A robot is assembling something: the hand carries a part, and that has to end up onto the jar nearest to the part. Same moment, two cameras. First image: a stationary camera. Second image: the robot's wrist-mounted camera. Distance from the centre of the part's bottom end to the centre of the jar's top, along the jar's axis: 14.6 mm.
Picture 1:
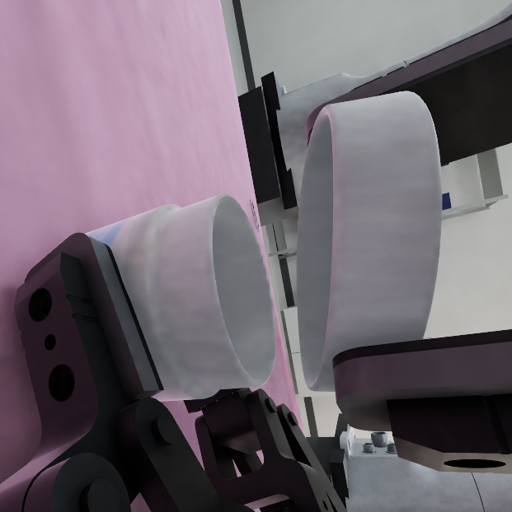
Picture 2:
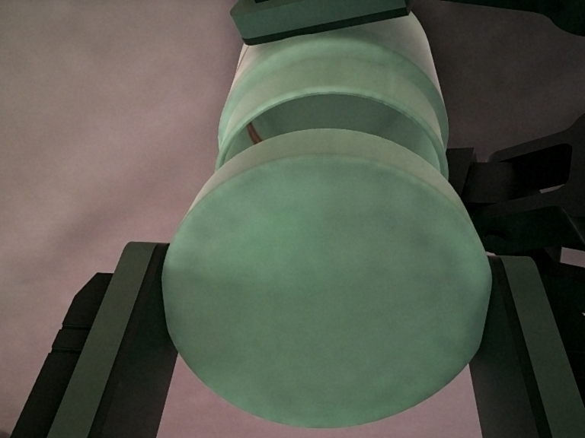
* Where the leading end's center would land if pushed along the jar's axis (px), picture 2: (327, 215)
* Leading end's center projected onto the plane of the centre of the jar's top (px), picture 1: (239, 273)
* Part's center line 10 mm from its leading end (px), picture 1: (360, 255)
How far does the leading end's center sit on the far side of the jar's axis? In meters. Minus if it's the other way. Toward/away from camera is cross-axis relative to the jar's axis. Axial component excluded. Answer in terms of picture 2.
+0.0065
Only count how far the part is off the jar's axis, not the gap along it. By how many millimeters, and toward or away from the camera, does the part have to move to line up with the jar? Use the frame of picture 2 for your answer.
6.5 mm toward the camera.
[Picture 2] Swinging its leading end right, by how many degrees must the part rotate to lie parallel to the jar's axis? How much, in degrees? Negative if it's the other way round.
+1
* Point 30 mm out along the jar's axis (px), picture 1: (395, 260)
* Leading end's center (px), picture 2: (326, 268)
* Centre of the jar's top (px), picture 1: (249, 290)
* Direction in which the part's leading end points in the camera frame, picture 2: [0.06, -0.45, 0.89]
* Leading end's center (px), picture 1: (307, 258)
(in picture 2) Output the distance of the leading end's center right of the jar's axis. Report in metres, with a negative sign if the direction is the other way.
-0.0004
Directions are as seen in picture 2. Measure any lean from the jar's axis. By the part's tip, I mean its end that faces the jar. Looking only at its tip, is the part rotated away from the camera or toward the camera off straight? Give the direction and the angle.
Away from the camera, 17°
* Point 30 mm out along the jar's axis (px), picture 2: (326, 315)
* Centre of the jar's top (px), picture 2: (330, 191)
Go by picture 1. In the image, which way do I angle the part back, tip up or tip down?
Tip down
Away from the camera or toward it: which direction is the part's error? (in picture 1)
Toward the camera.
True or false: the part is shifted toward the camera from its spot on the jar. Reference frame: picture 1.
True
